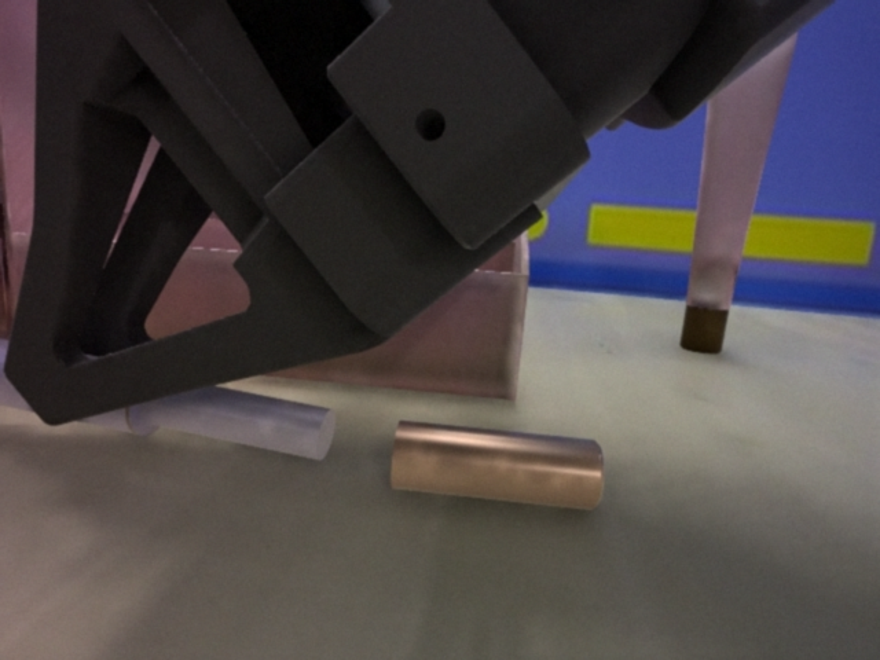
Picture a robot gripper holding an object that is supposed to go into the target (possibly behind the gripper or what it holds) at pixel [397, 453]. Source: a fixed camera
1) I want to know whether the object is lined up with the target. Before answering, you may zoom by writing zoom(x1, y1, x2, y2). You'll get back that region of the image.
zoom(160, 270, 450, 560)
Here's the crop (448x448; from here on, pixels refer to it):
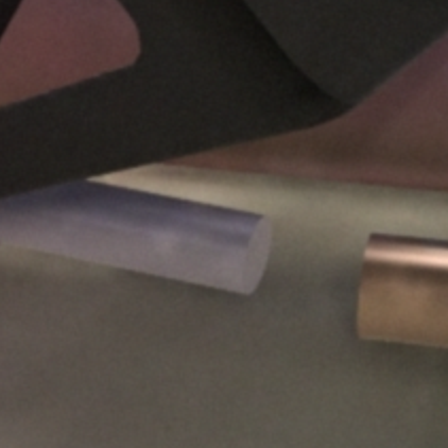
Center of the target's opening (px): (366,284)
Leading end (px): (257,254)
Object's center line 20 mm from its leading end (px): (110,225)
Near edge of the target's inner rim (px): (361,284)
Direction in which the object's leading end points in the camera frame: [0.98, 0.17, -0.12]
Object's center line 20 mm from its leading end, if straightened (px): (104,238)
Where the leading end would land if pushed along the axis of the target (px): (366,265)
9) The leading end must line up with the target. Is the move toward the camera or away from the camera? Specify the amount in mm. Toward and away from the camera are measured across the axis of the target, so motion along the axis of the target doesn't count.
Can't tell exactly from this view: probably between 0.0 mm and 10.0 mm away. I'd look again from closer, or from another side.
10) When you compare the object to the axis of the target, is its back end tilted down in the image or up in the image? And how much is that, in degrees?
5° up
